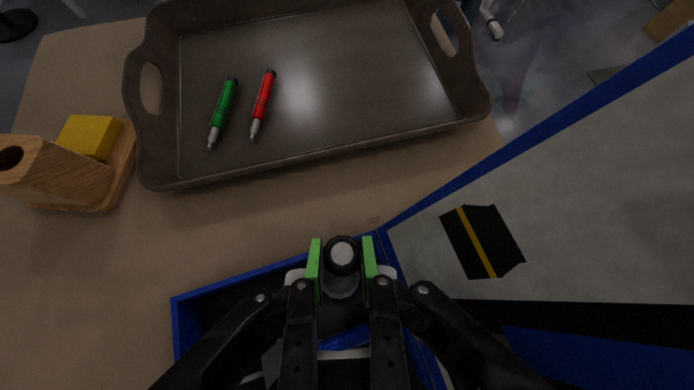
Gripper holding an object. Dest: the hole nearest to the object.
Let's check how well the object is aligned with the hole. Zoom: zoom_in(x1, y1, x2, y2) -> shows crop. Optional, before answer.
zoom_in(290, 200, 390, 300)
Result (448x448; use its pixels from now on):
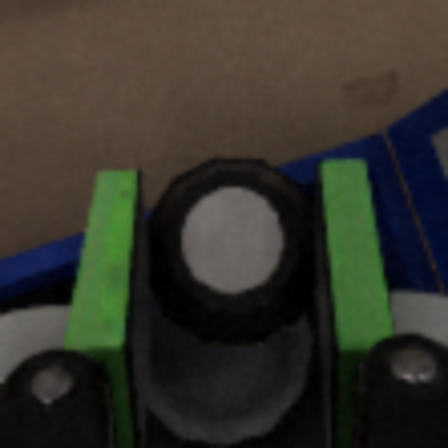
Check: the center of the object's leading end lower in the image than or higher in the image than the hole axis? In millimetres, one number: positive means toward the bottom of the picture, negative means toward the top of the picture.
-15
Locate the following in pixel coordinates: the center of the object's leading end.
(235, 258)
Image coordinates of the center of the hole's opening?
(220, 343)
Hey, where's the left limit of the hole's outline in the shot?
(144, 343)
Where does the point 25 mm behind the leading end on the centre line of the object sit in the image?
(232, 239)
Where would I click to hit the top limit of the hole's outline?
(221, 263)
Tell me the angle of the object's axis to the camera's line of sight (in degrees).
6°
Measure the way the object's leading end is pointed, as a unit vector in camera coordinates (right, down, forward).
[0.00, 0.38, 0.93]
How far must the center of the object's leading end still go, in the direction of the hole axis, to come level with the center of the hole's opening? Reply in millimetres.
Can't tell exactly when looking along the axis: probably 40 to 63 mm. A look from the side would help.
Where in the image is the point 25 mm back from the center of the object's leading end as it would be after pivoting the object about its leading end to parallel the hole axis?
(231, 250)
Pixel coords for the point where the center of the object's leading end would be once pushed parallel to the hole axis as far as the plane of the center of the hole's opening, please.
(240, 269)
